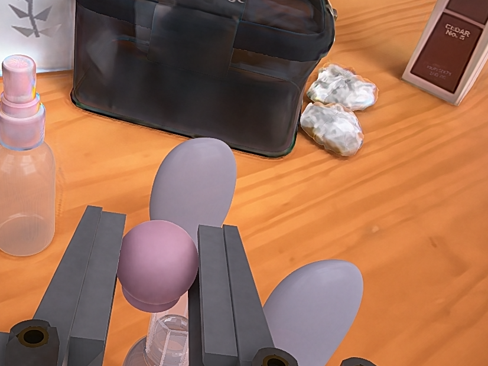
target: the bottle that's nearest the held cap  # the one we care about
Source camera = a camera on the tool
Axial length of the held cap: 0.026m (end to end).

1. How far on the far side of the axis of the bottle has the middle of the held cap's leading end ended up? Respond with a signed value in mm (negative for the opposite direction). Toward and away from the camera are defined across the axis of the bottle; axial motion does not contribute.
3
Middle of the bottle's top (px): [180, 310]
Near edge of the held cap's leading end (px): [145, 312]
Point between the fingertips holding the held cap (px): [157, 250]
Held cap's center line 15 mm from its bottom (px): [157, 257]
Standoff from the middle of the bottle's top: 5 mm
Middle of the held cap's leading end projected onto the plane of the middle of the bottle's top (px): [150, 296]
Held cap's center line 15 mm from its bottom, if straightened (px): [157, 257]
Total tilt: 1 deg
